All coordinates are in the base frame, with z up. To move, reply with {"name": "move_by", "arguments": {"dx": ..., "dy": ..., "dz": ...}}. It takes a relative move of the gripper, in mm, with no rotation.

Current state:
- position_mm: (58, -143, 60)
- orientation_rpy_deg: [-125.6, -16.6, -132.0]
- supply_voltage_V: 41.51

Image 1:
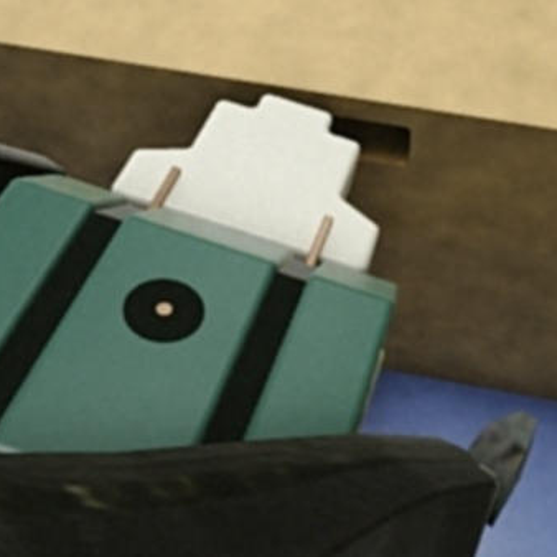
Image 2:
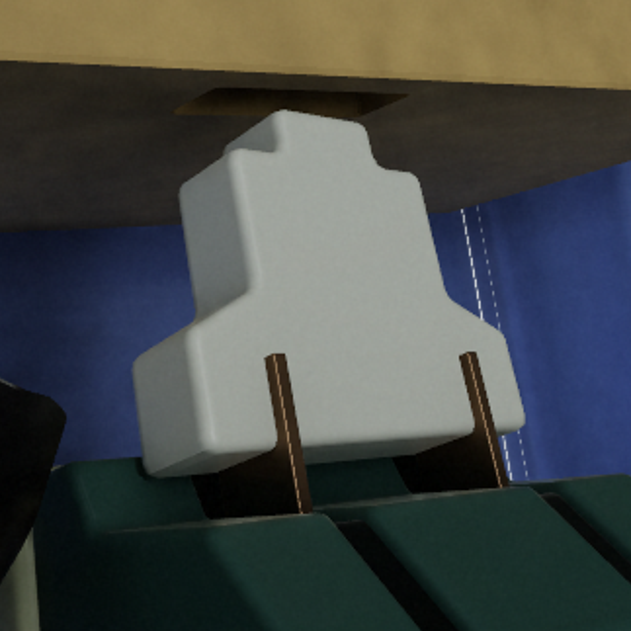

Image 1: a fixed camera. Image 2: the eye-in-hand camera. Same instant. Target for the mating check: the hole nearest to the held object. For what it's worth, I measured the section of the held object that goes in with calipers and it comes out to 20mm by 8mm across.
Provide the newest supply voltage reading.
41.51 V
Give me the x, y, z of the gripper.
(58, -143, 60)
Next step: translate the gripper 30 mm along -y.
{"name": "move_by", "arguments": {"dx": 0, "dy": -30, "dz": 0}}
